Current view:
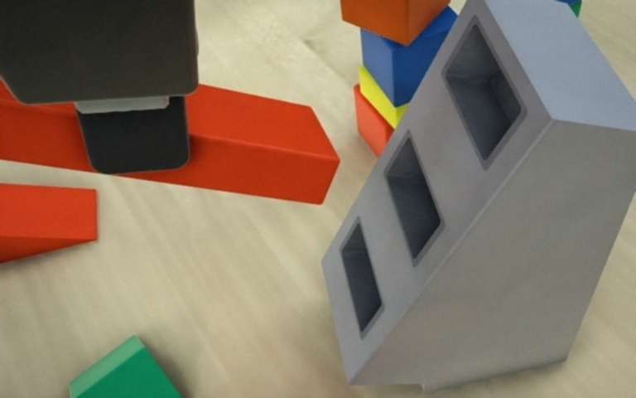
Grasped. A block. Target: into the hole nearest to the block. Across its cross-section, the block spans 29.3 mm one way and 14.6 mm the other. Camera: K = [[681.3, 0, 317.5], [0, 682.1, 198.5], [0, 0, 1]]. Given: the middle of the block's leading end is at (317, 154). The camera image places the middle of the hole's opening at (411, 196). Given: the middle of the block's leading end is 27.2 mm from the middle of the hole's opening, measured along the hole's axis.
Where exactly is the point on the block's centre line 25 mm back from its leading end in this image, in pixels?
(229, 138)
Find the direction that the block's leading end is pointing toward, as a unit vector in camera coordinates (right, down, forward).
[0.90, 0.13, 0.41]
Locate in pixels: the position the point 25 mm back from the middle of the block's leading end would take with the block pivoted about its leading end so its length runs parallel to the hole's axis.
(227, 144)
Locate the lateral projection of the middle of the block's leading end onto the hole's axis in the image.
(321, 188)
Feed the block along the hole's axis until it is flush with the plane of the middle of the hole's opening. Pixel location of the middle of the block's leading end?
(405, 163)
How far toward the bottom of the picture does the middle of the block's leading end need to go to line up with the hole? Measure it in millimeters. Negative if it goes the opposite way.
9
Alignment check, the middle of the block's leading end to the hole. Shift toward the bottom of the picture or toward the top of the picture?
down
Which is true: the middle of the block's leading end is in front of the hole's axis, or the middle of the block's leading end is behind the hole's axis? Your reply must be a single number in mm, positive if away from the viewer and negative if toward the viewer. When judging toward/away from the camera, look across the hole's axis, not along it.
5
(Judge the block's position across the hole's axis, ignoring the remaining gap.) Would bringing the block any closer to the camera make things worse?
No
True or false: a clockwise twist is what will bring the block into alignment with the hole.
True
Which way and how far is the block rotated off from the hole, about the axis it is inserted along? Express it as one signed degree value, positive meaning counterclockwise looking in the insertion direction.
+15°
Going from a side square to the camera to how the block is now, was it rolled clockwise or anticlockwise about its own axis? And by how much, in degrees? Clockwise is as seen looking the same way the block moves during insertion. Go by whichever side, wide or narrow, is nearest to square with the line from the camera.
28° clockwise
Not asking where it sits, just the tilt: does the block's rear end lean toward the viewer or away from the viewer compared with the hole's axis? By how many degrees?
3° toward
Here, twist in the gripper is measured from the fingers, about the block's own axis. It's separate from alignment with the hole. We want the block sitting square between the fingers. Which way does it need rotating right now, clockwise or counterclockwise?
It needs rotating clockwise, by 15°.
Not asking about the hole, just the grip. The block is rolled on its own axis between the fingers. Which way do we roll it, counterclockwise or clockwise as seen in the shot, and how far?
Clockwise, 15°
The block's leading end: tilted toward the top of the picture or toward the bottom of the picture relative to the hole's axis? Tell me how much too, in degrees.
3° down
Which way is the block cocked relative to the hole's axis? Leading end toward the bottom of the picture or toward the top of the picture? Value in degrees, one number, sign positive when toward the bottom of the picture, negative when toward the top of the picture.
3
